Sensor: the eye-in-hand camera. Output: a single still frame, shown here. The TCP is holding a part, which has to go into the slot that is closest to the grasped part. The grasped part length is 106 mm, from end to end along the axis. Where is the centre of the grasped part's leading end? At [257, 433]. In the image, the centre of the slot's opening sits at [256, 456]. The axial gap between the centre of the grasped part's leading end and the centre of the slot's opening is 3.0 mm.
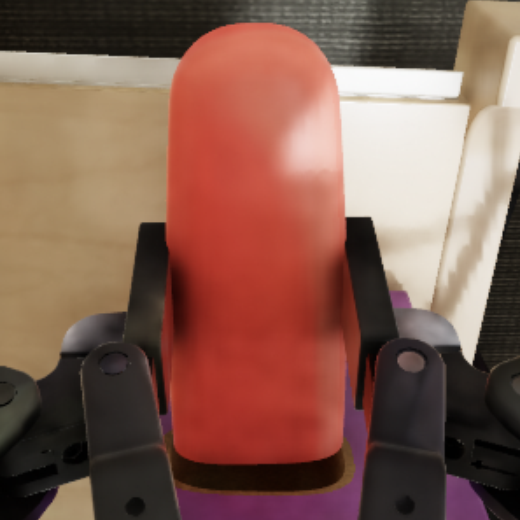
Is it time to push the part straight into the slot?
No. Tilt the part's tail end 3 degrees right, pivoting on its leading end. Move the part 4.3 mm toward the camera. Then guide it straight in.
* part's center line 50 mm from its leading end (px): [255, 269]
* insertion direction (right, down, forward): [-0.04, 0.91, 0.41]
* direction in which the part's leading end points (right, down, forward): [0.02, 0.90, 0.44]
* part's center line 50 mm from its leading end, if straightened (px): [268, 266]
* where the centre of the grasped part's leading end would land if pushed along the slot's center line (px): [257, 442]
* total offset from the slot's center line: 4.3 mm
